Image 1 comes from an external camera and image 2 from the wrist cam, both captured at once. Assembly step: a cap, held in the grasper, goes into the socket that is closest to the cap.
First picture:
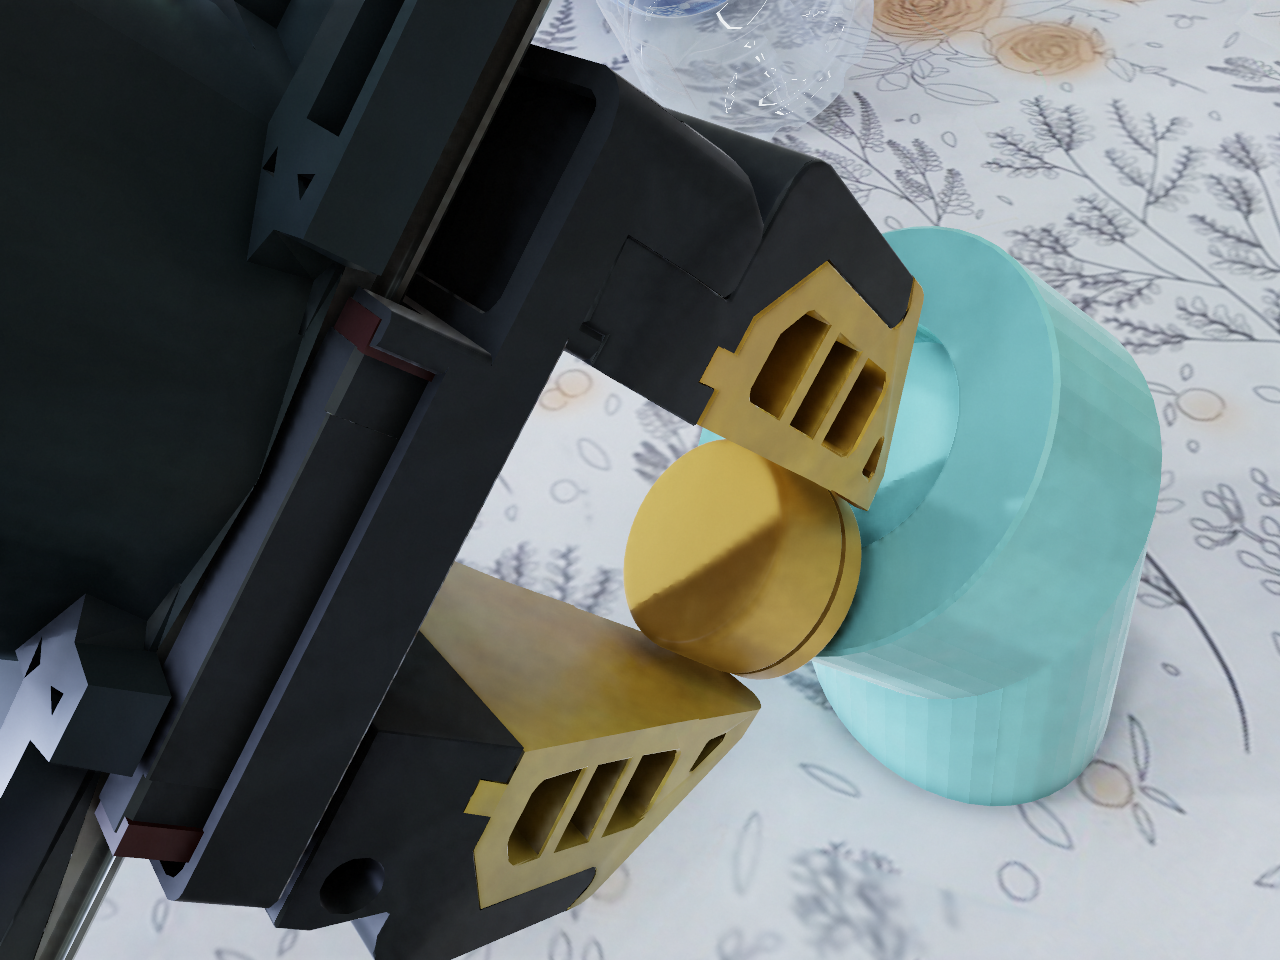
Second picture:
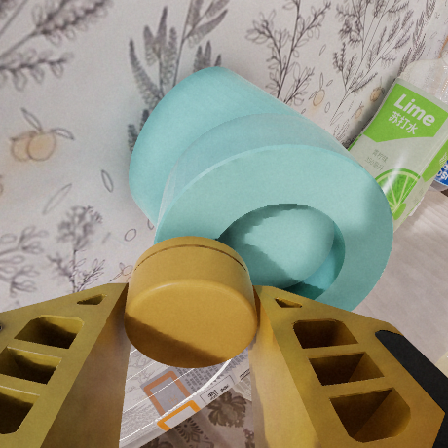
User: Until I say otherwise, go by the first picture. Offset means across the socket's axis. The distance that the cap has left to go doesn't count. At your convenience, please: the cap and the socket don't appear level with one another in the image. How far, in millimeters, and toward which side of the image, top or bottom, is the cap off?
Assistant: Toward the bottom, 22.6 mm

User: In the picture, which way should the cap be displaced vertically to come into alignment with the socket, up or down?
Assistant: Up
